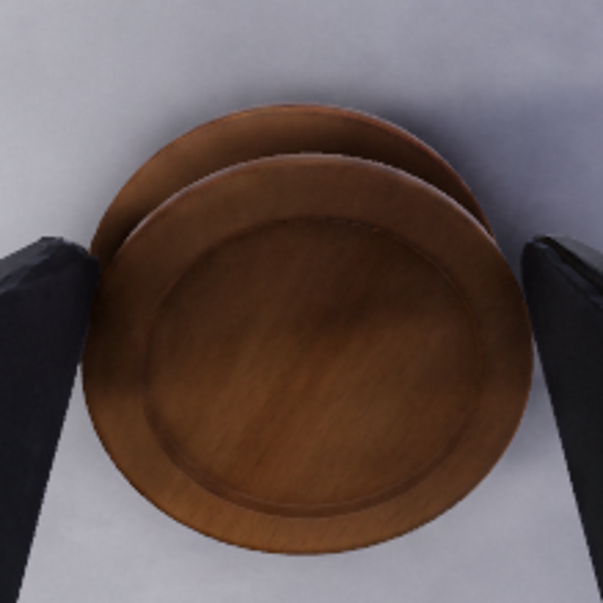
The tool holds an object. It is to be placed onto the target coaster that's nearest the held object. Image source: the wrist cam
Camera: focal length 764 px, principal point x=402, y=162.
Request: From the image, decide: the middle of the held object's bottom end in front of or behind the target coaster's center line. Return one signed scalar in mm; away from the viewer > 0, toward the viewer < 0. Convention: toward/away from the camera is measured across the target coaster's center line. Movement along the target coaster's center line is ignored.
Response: 6.3
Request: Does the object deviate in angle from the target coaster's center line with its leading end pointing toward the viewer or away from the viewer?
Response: Toward
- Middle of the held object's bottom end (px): x=314, y=357
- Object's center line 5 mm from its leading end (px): x=314, y=371
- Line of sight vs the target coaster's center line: 27 degrees
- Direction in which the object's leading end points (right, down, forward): [-0.10, -0.31, 0.95]
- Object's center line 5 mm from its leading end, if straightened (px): x=314, y=370
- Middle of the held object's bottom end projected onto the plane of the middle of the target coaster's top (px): x=315, y=341
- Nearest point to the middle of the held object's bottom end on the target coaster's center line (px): x=297, y=330
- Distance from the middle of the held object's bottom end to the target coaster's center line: 7.4 mm
